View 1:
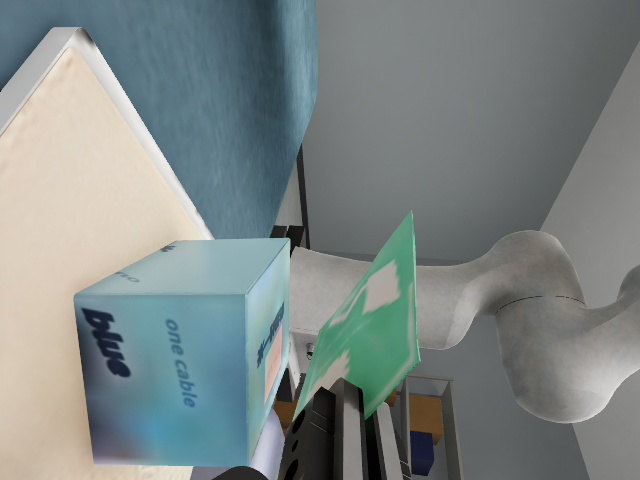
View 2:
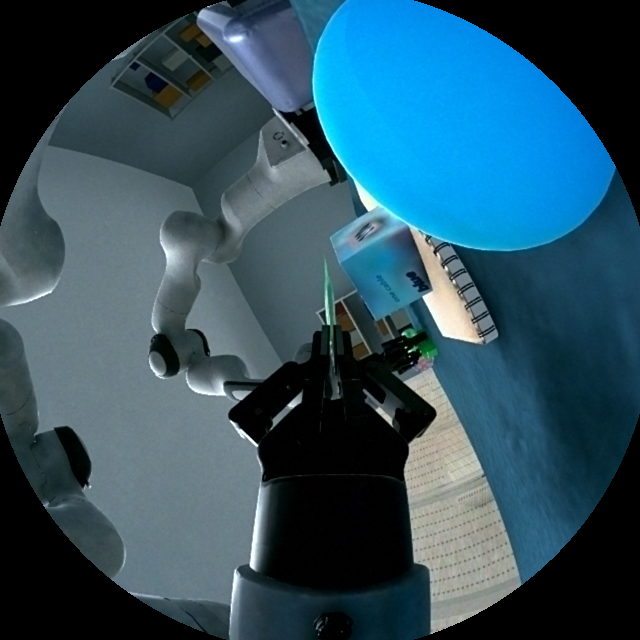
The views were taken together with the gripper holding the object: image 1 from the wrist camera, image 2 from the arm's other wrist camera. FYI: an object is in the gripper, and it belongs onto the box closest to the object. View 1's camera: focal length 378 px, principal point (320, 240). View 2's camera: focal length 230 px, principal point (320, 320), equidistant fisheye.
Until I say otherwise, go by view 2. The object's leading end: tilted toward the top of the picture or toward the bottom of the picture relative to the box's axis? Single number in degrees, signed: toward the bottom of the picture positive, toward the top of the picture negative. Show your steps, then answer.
Leading end at (334, 305)
10 mm back along its center line: (324, 306)
If it were straight, that would be at (326, 310)
The difference has a component of 4.2 px toward the top of the picture
At about 0.99 px/mm, that's 4.2 / 0.99 = 4.2 mm
Its tail end leans asin(4.2 / 10) = 25° that way, so its leading end points toward the bottom of the picture
Final answer: 25
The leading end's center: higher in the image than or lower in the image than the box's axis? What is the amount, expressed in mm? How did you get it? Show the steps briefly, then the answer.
Leading end at (334, 305), box at (352, 276)
Gap along the axis ≈ 29.7 mm
Pushed straight on, it lands at (360, 291)
Its miss has a component of 16.4 px toward the bottom of the picture
Scale that way ≈ 1.01 px/mm
Offset = 16.4 / 1.01 = 16.2 mm
Final answer: Lower, 16.2 mm
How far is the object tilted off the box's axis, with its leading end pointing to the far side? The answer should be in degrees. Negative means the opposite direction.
13
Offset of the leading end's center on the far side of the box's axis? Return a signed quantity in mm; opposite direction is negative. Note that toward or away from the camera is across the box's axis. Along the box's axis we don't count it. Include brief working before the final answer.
View 2: leading end at (334, 305), box at (352, 276)
View 1: leading end at (336, 332), box at (273, 335)
Let g be the gap along the axis, d the offset away from view 2's camera, and s the offset downward in view 2
s ≈ 16.2 mm
In view 2 it looks 30.0 mm out along the axis: 1.0 g - 0.07 d = 30.0
In view 1 it looks -3.5 mm across the axis (down is positive): -0.87 d - 0.49 s = -3.5
Solving: g = 29.6 mm, d = -5.1 mm
Final answer: -5.1
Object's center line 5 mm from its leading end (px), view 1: (346, 338)
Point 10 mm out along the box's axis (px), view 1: (294, 337)
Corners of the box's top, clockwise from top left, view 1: (291, 237), (289, 361), (249, 469), (246, 291)
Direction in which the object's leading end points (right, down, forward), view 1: [-0.86, -0.50, -0.05]
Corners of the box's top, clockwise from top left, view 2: (329, 236), (360, 285), (377, 323), (339, 263)
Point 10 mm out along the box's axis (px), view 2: (343, 281)
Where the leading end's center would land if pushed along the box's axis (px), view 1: (265, 326)
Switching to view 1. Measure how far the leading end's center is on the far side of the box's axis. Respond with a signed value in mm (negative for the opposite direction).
-16.7
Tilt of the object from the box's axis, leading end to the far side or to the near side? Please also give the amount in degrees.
Near side, 16°
